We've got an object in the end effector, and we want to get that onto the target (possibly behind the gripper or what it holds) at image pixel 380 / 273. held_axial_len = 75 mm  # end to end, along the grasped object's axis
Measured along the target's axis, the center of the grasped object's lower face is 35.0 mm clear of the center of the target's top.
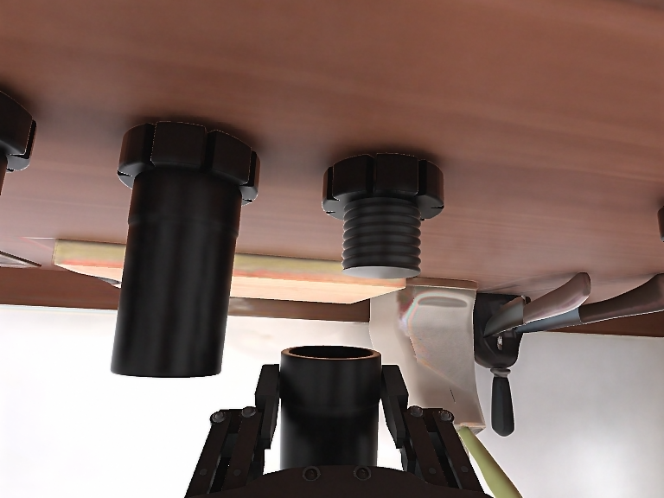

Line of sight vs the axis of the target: 81 deg
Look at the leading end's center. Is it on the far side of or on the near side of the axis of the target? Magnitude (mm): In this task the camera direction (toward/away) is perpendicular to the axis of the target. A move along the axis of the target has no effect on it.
Hard to tell from this view: probably between 6 mm to the near side and 6 mm to the far side. I'd look again from closer, or from another side.
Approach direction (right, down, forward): [0.04, -0.98, 0.21]
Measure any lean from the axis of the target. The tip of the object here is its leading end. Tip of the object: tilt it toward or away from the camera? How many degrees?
Away, 6°
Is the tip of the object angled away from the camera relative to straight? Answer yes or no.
no
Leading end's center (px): [331, 351]
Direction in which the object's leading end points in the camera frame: [0.02, -0.99, 0.10]
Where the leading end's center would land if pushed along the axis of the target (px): [334, 271]
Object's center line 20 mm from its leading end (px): [329, 399]
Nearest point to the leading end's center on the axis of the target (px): [379, 353]
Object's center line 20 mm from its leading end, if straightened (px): [329, 400]
